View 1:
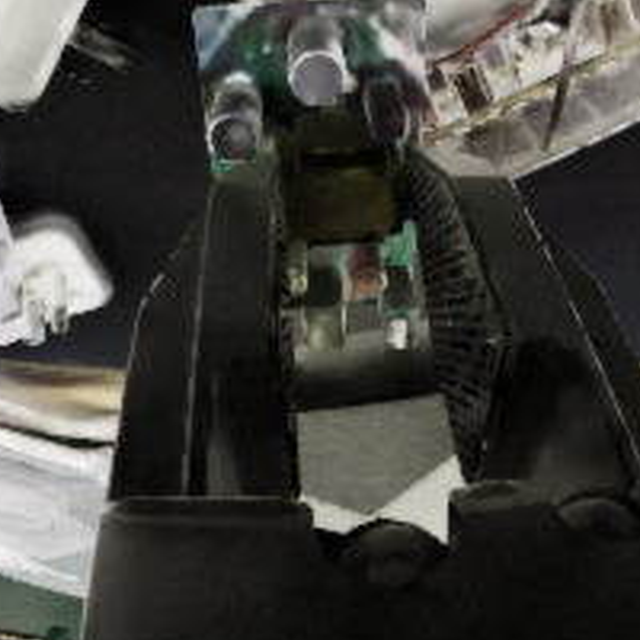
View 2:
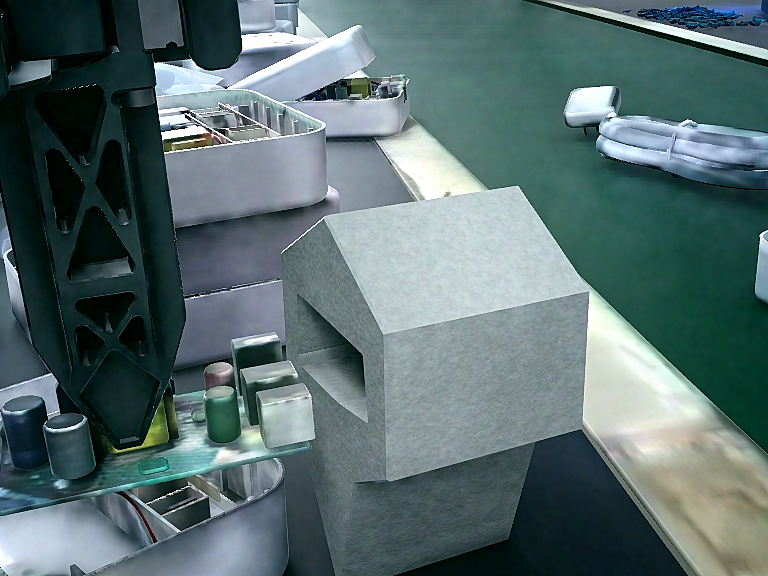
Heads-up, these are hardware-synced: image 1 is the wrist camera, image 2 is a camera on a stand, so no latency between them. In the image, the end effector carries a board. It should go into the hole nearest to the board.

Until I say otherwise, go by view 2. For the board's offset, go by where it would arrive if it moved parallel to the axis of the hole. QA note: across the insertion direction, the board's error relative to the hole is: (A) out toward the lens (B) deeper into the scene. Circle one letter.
A
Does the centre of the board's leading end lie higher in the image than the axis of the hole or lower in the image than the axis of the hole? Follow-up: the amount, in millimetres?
5 mm lower
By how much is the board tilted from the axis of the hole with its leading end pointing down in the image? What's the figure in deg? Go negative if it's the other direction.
2
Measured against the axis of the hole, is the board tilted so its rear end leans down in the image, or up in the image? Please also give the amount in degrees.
2 deg up
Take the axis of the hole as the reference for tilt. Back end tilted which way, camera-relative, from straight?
Away from the camera.
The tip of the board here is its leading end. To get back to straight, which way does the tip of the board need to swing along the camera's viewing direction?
Away from the camera
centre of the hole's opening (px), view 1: (351, 370)
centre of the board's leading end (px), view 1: (324, 328)
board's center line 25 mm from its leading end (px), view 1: (320, 225)
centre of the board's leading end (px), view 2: (296, 389)
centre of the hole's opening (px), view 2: (329, 358)
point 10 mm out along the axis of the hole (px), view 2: (287, 367)
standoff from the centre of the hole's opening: 9 mm
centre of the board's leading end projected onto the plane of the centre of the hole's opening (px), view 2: (336, 380)
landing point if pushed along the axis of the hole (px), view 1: (332, 357)
